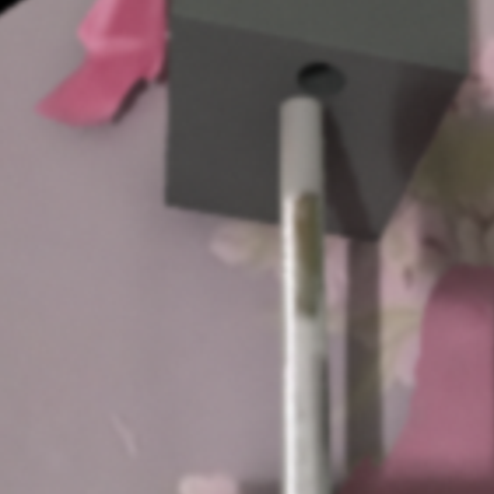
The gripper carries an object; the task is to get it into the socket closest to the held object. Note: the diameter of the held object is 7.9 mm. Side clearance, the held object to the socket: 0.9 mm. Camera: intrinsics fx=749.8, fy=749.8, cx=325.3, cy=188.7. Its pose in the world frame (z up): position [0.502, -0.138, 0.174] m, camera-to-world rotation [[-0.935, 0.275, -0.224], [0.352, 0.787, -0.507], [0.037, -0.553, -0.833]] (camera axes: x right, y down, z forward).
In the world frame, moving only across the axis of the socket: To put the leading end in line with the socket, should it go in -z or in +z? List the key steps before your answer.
Move right ≈ 3.2 mm, along [-0.90, 0.43, -0.06]
Move away from the camera ≈ -2.2 mm, along [0.06, -0.03, -1.00]
z: 3.2 × -0.06 + -2.2 × -1.0 = 2.0 mm
Answer: +z

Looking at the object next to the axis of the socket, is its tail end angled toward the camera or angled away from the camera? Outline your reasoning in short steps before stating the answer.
If it were straight, the object would be seen about 50° from end-on
It's seen about 62° from end-on
Its tail end leans 62 - 50 = 12° away from the camera, so its leading end points toward the camera
Answer: Away

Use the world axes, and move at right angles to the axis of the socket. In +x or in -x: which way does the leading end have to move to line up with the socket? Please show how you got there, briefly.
Move right ≈ 3.2 mm, along [-0.90, 0.43, -0.06]
Move away from the camera ≈ -2.2 mm, along [0.06, -0.03, -1.00]
x: 3.2 × -0.9 + -2.2 × 0.06 = -3.0 mm
Answer: -x

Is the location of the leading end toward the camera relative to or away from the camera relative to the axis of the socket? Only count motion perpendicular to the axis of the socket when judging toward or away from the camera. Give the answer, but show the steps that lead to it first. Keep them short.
Leading end at (301, 106), socket at (321, 80)
Gap along the axis ≈ 5.5 mm
Pushed straight in, it lands at (304, 85)
Its miss has a component of 7.5 px away from the camera
Scale that way ≈ 3.37 px/mm
Offset = 7.5 / 3.37 = 2.2 mm
Answer: Away

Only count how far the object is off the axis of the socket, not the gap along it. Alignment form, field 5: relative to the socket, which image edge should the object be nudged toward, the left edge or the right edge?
Right edge

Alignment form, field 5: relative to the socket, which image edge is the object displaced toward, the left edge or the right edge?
Left edge

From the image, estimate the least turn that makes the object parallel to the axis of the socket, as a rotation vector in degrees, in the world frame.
[10, -5, -7]

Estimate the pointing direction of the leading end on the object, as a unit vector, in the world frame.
[-0.32, -0.93, 0.20]

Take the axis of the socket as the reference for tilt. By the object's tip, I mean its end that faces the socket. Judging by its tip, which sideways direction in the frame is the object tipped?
Left

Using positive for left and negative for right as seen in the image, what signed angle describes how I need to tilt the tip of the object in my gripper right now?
-7°

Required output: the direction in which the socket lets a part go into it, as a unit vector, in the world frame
[-0.43, -0.90, 0.00]

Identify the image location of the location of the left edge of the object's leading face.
(281, 106)

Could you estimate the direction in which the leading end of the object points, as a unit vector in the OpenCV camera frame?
[-0.02, -0.93, 0.38]

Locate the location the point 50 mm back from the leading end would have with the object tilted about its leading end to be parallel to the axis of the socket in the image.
(268, 348)

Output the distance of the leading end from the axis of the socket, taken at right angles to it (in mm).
3.9 mm
